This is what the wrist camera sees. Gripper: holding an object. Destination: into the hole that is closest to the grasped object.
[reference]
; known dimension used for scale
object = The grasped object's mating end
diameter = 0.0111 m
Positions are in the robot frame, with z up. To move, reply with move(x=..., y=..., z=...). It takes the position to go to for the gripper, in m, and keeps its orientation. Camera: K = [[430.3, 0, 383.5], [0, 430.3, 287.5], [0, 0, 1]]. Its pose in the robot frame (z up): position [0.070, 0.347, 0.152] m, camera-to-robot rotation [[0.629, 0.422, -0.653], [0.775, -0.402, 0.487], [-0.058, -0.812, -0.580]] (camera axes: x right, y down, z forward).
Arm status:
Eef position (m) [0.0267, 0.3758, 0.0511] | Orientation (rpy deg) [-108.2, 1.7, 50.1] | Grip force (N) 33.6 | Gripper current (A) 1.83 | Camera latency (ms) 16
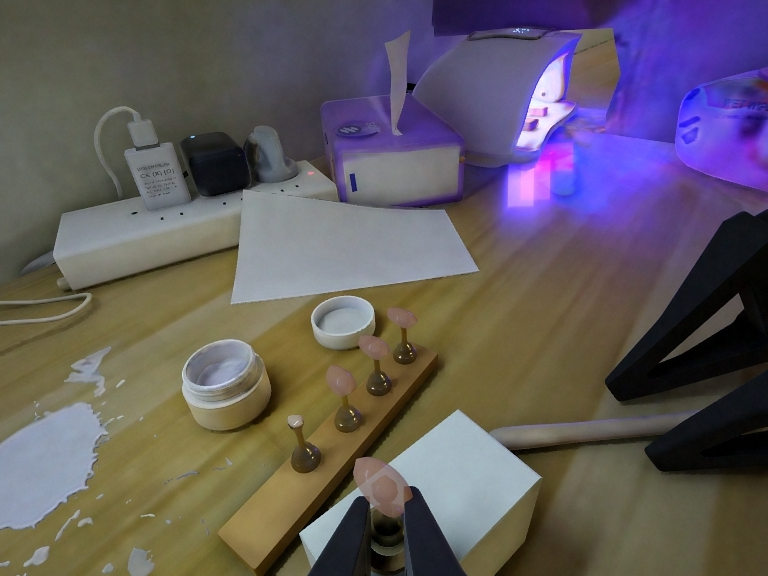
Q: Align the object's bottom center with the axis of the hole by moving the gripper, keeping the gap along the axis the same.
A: move(x=0.0263, y=0.3757, z=0.0511)

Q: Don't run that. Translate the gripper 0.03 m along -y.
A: move(x=0.0267, y=0.3458, z=0.0511)
